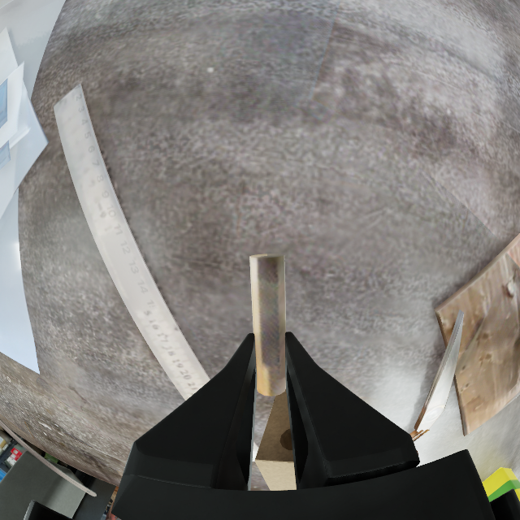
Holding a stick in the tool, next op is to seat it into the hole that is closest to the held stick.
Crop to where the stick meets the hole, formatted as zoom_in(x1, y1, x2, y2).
zoom_in(150, 250, 390, 490)
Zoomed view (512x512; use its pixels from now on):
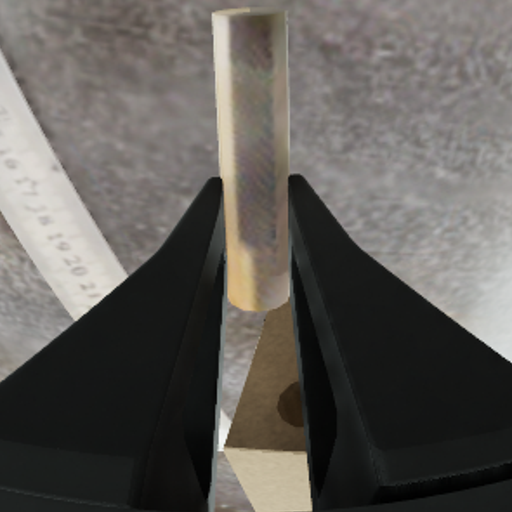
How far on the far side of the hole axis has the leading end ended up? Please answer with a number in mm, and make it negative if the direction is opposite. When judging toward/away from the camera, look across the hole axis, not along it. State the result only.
9
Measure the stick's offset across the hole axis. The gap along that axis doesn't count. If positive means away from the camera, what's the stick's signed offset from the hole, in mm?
+9 mm
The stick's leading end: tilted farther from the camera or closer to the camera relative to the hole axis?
closer
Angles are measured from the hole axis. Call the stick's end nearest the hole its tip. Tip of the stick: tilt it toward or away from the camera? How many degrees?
Away, 4.5°
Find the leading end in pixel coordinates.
x=258, y=293
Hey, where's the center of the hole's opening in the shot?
x=311, y=401
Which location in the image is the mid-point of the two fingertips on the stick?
x=256, y=197
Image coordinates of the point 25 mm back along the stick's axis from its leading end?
x=255, y=193
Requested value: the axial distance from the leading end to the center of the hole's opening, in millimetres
32
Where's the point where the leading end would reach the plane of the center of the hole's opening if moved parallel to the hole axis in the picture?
x=285, y=381
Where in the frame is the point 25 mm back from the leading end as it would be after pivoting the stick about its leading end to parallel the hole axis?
x=231, y=202
